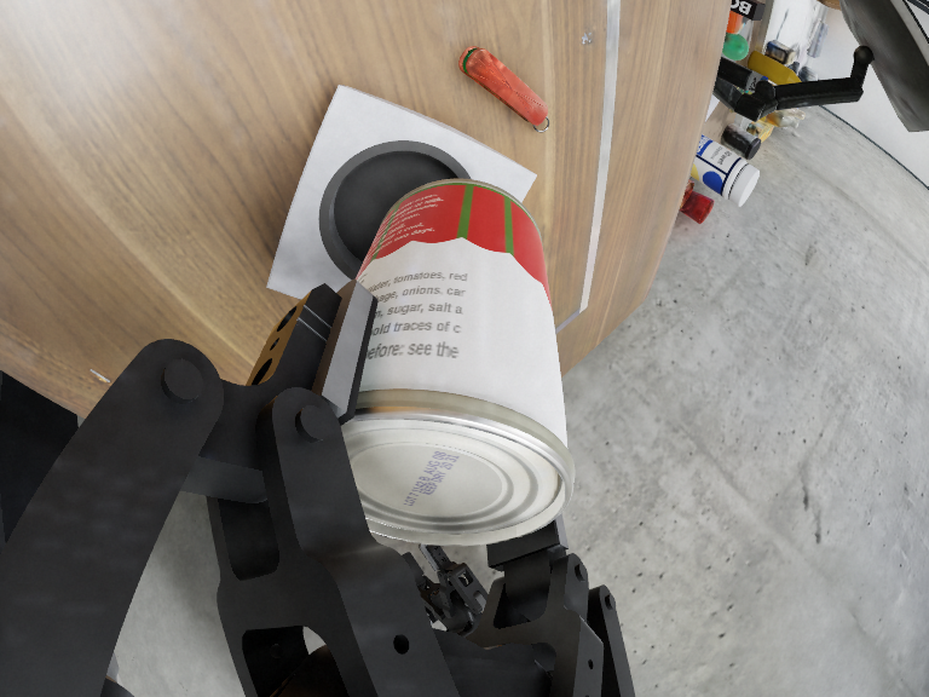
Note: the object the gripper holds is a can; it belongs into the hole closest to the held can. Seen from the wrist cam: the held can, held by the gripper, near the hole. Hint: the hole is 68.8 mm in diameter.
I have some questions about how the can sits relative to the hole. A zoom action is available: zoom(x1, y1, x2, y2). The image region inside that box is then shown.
zoom(210, 50, 770, 610)
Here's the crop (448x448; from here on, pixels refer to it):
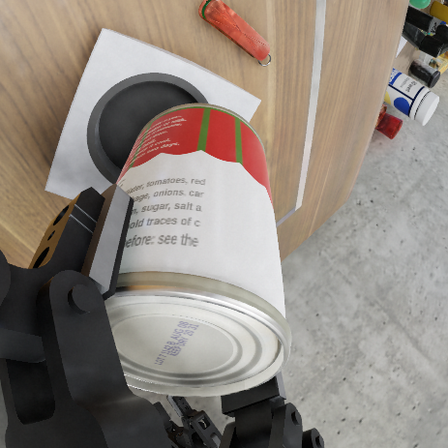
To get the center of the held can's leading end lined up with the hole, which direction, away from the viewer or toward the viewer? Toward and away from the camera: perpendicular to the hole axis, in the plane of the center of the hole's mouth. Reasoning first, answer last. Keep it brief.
Leading end at (199, 164), hole at (151, 137)
Gap along the axis ≈ 40.6 mm
Pushed straight in, it lands at (190, 140)
Its miss has a component of 10.7 px away from the viewer
Scale that way ≈ 1.57 px/mm
Offset = 10.7 / 1.57 = 6.8 mm
=> toward
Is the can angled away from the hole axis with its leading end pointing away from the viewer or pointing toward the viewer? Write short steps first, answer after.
If it were straight, the can would be seen about 23° from end-on
It's seen about 32° from end-on
Its tail end leans 32 - 23 = 9° away from the viewer, so its leading end points toward the viewer
=> toward
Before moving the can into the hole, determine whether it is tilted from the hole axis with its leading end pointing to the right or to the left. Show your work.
Leading end at (199, 164)
50 mm back along its center line: (189, 234)
If it were straight, that would be at (217, 214)
The difference has a component of 30.6 px to the left
At about 2.68 px/mm, that's 30.6 / 2.68 = 11.4 mm
Its tail end leans asin(11.4 / 50) = 13° that way, so its leading end points to the right
=> right
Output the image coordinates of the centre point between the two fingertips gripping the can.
(182, 276)
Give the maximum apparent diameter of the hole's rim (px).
114 px
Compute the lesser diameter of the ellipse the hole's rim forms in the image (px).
107 px
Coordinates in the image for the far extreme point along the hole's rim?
(163, 187)
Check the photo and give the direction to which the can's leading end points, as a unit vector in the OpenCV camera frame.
[0.07, -0.70, 0.71]
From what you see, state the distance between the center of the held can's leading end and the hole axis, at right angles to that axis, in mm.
23.2 mm
